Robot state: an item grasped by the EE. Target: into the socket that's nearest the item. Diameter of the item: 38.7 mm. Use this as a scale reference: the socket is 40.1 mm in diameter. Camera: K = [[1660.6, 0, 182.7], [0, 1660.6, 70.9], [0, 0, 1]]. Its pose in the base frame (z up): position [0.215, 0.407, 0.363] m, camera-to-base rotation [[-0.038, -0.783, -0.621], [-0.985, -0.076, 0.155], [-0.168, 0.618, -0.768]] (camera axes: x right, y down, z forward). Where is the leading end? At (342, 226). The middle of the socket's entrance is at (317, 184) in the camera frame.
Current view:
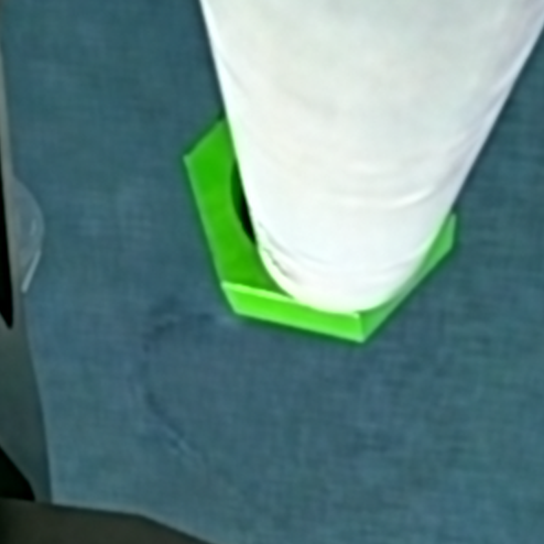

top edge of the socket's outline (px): (315, 101)
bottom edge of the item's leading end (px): (344, 312)
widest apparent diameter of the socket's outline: 175 px
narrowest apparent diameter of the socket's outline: 168 px
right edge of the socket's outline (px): (405, 181)
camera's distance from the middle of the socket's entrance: 38.4 cm
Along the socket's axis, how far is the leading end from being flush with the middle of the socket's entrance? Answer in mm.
Hard to tell when looking along the axis: probably 0 to 25 mm. A side view would settle it.
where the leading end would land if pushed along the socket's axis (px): (342, 229)
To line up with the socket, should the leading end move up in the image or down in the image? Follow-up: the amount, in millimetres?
up, 11 mm
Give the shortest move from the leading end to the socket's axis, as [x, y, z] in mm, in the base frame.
[5.5, 6.8, -8.4]
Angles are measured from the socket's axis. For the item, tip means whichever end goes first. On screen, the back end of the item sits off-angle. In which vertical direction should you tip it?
Up
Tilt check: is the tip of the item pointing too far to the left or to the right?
left
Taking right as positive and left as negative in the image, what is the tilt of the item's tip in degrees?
-3°
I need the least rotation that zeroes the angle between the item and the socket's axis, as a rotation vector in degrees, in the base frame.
[-2, 5, 3]
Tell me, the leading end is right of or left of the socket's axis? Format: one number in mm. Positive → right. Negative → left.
5
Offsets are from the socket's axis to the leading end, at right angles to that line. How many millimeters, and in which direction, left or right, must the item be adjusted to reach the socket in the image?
5 mm, left
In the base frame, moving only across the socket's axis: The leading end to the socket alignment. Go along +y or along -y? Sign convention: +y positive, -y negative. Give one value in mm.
7
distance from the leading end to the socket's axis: 12 mm
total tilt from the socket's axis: 6°
